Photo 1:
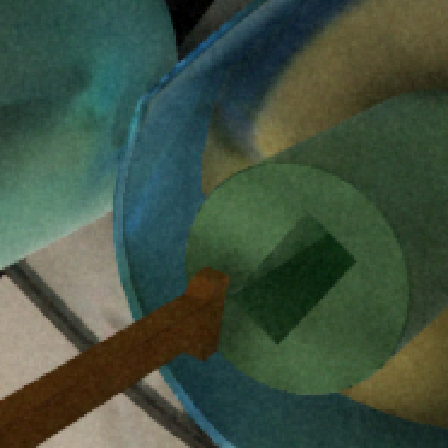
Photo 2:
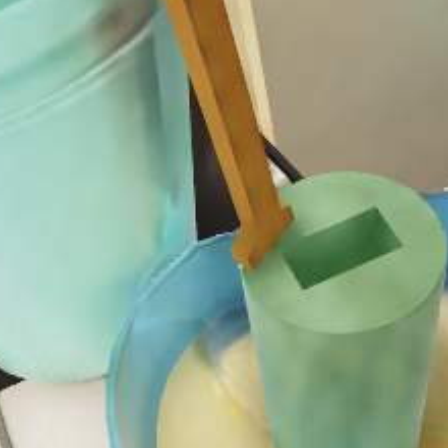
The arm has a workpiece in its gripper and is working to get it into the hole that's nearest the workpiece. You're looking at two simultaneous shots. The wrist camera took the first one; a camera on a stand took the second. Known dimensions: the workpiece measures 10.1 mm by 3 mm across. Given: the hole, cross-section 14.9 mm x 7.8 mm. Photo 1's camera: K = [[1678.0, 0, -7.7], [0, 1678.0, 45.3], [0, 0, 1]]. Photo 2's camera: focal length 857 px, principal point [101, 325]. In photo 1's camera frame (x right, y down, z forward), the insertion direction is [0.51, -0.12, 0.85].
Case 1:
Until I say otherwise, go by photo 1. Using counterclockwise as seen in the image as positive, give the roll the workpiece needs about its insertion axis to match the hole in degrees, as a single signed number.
-29
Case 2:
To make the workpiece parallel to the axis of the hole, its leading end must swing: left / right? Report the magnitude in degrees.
left, 5°
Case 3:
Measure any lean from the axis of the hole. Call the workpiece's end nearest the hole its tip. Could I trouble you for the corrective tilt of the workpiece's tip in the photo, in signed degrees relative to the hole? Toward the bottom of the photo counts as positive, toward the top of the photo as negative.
+3°
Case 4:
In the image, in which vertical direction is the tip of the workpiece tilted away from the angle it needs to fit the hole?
Up
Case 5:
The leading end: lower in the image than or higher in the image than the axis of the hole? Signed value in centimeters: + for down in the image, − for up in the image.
0.4
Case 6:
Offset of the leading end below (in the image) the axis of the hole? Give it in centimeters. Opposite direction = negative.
0.4
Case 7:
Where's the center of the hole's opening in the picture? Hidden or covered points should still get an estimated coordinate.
[292, 279]
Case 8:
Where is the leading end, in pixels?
[212, 309]
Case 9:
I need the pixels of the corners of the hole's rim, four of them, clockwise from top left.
[307, 211], [358, 259], [277, 345], [229, 297]
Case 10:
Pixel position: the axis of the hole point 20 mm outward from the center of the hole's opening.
[225, 324]
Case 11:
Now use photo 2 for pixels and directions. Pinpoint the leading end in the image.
[265, 241]
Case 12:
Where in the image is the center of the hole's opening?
[340, 247]
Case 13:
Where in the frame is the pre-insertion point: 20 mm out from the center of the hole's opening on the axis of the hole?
[338, 147]
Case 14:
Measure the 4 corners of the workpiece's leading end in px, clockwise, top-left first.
[277, 211], [295, 218], [252, 272], [235, 263]
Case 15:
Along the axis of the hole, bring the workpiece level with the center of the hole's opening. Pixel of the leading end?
[266, 252]
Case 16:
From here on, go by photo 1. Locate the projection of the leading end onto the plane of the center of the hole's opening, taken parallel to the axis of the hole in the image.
[220, 303]
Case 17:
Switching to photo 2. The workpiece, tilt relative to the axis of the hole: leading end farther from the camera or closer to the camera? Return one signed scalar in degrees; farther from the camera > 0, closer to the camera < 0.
0
